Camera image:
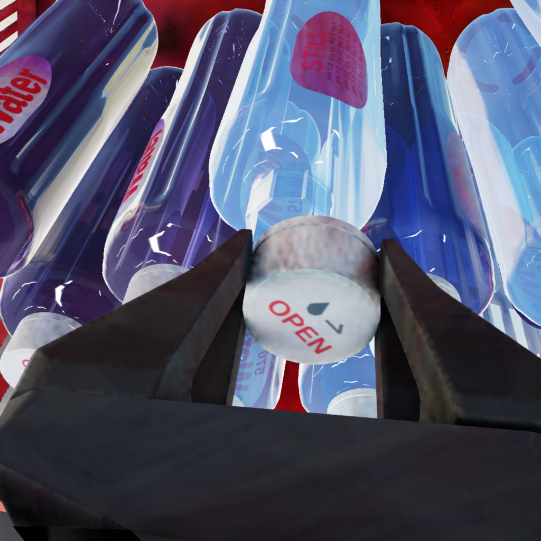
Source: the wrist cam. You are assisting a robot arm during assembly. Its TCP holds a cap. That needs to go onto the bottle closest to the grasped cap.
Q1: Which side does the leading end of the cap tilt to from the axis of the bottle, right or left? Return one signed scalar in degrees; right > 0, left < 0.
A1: 0.1

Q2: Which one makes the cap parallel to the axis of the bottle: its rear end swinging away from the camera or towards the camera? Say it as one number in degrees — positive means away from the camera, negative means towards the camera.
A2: -0.9

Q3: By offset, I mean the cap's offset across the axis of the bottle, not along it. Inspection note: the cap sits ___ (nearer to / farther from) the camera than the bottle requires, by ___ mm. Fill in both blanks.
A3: Nearer to, 12 mm

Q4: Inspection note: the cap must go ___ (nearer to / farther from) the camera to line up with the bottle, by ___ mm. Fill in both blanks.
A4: Farther from, 12 mm

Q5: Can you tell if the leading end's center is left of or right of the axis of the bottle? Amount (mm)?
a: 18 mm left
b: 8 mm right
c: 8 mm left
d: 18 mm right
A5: b

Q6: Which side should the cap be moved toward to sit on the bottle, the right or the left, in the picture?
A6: left
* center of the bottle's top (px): (287, 232)
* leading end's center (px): (314, 266)
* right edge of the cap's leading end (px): (379, 273)
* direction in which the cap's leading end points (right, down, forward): [0.11, -0.65, 0.75]

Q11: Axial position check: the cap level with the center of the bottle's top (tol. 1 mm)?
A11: no
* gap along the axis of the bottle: 29 mm
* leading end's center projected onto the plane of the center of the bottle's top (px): (320, 201)
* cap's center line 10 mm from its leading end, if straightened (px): (312, 292)
